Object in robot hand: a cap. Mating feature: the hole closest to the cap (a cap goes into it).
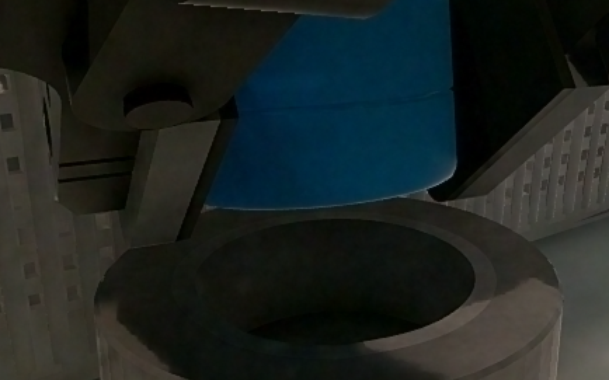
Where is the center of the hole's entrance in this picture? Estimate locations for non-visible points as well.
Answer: (338, 273)

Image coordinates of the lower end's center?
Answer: (327, 185)

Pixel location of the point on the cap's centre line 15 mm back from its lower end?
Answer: (315, 64)

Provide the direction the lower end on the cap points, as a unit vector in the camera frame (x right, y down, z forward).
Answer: [0.06, 0.98, 0.17]

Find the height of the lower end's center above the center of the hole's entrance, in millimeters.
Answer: 10

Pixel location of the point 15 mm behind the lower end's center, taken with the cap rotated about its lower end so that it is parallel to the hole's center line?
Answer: (327, 67)

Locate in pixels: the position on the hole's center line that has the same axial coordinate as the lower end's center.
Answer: (338, 195)

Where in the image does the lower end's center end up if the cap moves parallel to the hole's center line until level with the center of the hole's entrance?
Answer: (327, 262)

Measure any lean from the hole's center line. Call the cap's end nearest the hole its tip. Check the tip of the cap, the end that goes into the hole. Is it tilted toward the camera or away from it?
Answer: Toward the camera

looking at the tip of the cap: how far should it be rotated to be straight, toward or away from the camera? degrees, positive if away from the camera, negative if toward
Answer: +11°

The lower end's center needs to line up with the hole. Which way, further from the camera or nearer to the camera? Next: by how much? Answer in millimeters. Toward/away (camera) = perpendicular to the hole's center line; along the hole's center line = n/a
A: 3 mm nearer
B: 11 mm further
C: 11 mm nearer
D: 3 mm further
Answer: A

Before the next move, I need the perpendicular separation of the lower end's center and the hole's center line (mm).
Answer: 4
